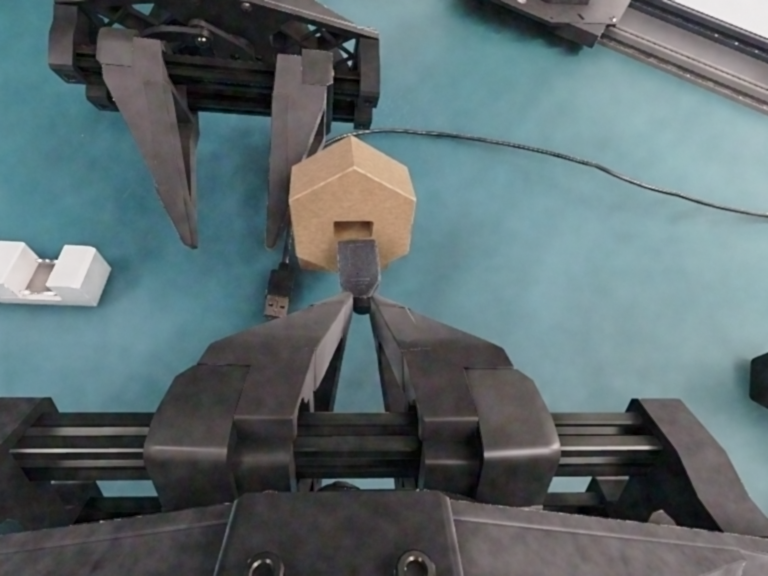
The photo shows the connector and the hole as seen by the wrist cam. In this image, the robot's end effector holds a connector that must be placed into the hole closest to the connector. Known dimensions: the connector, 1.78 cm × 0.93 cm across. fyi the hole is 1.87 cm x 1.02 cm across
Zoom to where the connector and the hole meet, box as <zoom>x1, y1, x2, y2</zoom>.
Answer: <zoom>290, 180, 430, 320</zoom>
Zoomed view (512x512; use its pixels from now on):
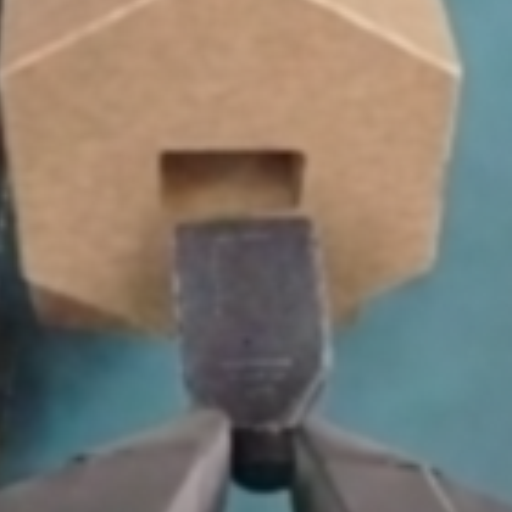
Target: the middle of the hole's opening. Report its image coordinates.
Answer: (231, 181)
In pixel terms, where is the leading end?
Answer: (243, 239)
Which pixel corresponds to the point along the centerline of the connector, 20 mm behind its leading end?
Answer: (254, 370)
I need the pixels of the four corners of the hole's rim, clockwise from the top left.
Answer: (156, 149), (306, 147), (303, 211), (158, 213)
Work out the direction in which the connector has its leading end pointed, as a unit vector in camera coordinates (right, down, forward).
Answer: [-0.10, -0.82, 0.56]
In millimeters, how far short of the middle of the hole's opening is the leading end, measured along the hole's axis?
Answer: 8 mm
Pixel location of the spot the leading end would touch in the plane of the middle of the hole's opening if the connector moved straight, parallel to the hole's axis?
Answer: (239, 197)
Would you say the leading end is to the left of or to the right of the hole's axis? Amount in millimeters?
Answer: 1 mm right
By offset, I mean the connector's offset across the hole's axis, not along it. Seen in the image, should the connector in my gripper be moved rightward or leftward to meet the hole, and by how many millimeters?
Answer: Leftward, 1 mm
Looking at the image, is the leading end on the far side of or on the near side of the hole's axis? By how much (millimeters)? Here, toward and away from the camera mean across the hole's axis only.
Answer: 3 mm to the far side
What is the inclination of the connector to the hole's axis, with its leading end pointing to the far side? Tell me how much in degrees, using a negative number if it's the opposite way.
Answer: -9
